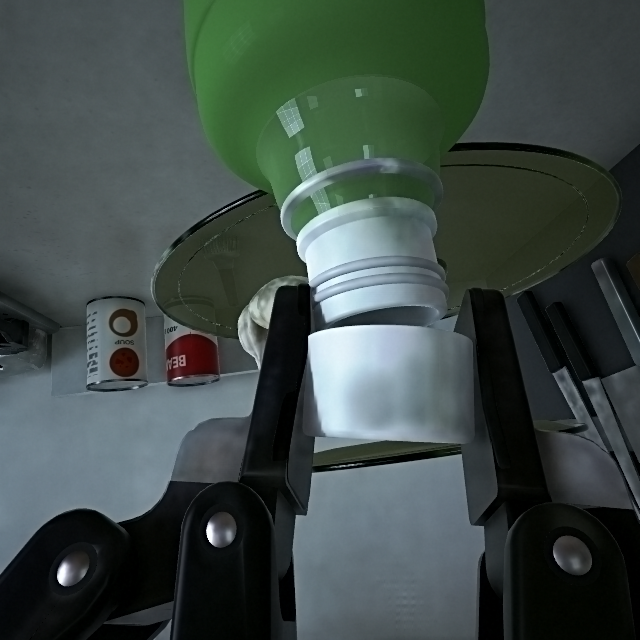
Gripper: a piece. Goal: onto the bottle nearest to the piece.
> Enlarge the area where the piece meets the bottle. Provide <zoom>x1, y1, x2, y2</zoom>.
<zoom>330, 280, 580, 530</zoom>
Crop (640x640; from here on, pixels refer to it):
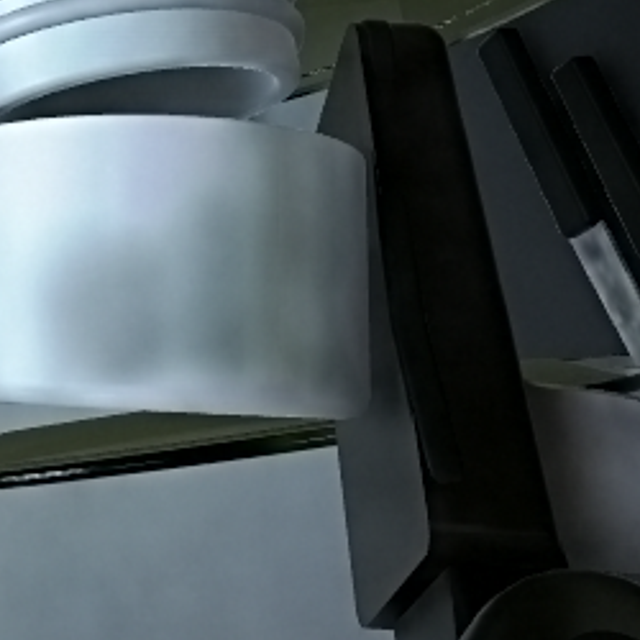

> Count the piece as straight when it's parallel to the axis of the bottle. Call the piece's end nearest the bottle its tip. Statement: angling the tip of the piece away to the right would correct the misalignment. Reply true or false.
false

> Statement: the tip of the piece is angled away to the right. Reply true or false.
true

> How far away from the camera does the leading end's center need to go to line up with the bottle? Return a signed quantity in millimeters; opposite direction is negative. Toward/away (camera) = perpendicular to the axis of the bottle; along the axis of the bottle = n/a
4

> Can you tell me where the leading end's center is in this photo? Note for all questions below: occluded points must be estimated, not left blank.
(144, 163)

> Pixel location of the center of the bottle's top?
(131, 116)

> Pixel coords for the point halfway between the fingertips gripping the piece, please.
(141, 93)

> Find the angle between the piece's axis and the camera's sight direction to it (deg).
78.5 degrees

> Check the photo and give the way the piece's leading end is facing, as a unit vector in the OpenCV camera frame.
[0.05, -0.97, 0.25]

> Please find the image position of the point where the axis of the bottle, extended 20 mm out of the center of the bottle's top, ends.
(181, 383)

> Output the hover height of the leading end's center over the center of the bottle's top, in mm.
5 mm

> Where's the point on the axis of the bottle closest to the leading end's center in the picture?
(142, 175)

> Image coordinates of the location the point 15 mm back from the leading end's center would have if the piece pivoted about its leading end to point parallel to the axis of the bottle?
(185, 376)

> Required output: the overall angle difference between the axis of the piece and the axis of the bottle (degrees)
10.9 degrees
